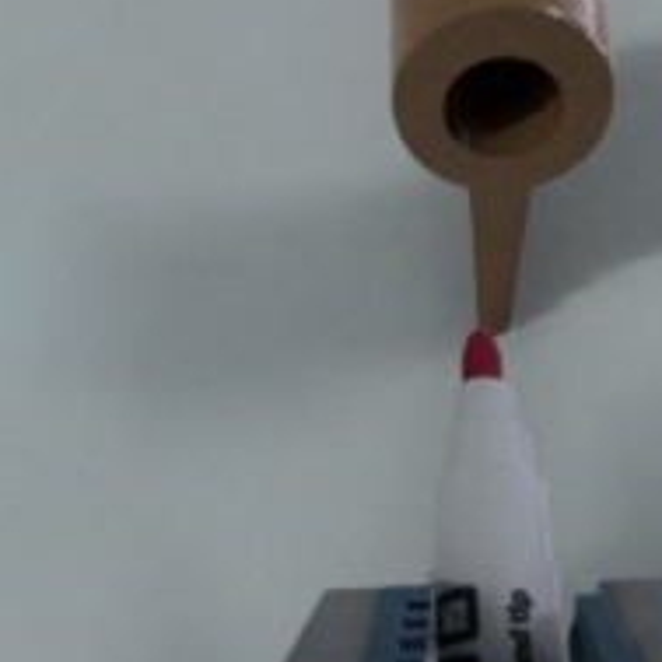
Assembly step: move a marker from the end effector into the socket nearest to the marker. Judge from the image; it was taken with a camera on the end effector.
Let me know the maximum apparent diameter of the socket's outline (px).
122
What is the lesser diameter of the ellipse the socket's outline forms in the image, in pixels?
100
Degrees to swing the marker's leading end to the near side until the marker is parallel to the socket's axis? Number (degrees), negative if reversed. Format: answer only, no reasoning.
+2.7
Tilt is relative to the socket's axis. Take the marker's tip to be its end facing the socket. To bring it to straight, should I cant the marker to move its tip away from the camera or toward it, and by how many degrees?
Tip toward the camera, 2.7°
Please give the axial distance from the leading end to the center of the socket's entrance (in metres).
0.024
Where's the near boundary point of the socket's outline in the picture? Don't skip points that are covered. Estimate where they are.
(502, 56)
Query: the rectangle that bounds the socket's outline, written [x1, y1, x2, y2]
[442, 56, 564, 157]
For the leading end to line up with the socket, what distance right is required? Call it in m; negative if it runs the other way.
+0.004
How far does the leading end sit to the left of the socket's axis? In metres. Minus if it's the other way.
+0.004
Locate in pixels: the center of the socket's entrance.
(503, 110)
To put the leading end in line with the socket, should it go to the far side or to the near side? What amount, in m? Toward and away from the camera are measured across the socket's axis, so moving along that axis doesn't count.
0.003 m to the near side
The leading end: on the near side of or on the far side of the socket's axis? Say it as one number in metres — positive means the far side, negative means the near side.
+0.003
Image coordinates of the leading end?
(480, 330)
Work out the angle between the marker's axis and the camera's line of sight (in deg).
54.0
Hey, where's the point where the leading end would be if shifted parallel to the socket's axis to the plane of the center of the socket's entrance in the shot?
(471, 134)
